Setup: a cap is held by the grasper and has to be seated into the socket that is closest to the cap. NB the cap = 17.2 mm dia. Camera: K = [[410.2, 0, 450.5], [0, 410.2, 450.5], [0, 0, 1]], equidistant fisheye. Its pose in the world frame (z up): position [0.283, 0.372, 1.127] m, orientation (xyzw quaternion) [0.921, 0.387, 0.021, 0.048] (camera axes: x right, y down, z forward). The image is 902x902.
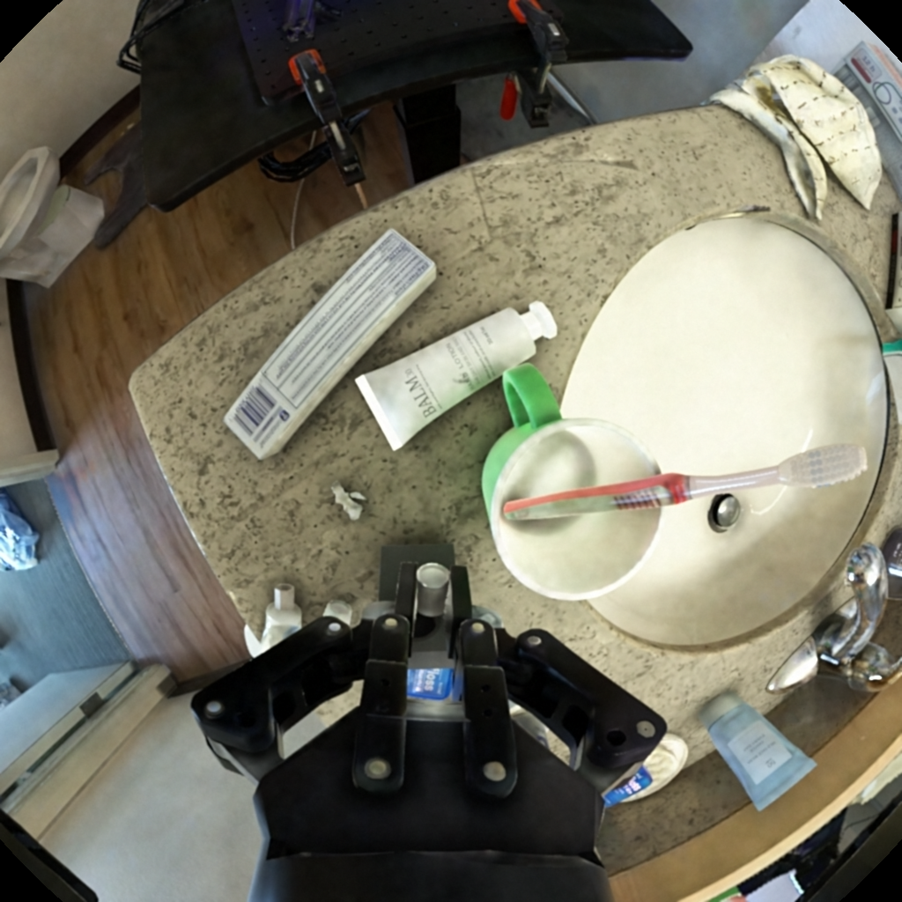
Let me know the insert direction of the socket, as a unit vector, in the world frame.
[0.58, -0.61, -0.53]
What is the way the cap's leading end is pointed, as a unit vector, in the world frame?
[0.59, -0.70, -0.40]
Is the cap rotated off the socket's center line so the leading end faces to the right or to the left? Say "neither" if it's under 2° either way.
left
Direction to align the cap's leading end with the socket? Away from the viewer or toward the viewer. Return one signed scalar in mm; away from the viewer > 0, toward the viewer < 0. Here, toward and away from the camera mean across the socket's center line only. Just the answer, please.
1.4
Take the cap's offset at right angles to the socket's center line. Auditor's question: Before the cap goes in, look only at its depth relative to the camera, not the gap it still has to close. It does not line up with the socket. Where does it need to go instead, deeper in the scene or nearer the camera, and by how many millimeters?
Deeper in the scene, 1.4 mm
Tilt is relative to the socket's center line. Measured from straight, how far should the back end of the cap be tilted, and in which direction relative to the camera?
8.3°, toward the camera
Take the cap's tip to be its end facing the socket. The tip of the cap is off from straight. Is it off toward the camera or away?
toward
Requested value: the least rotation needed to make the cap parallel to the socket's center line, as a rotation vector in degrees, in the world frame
[7, 5, 3]
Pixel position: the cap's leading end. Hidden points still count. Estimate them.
(431, 602)
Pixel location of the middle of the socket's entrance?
(415, 619)
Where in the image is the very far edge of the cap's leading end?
(430, 587)
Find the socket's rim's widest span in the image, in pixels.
42 px
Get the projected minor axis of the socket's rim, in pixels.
36 px
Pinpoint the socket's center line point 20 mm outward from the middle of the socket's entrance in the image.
(414, 598)
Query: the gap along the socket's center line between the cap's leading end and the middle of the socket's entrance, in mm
18.6 mm
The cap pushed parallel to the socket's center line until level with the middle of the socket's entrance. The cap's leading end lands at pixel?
(431, 621)
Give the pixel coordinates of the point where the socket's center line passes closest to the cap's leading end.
(414, 599)
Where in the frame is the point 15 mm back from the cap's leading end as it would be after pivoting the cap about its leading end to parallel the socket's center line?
(431, 583)
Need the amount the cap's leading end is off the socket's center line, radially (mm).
7.6 mm
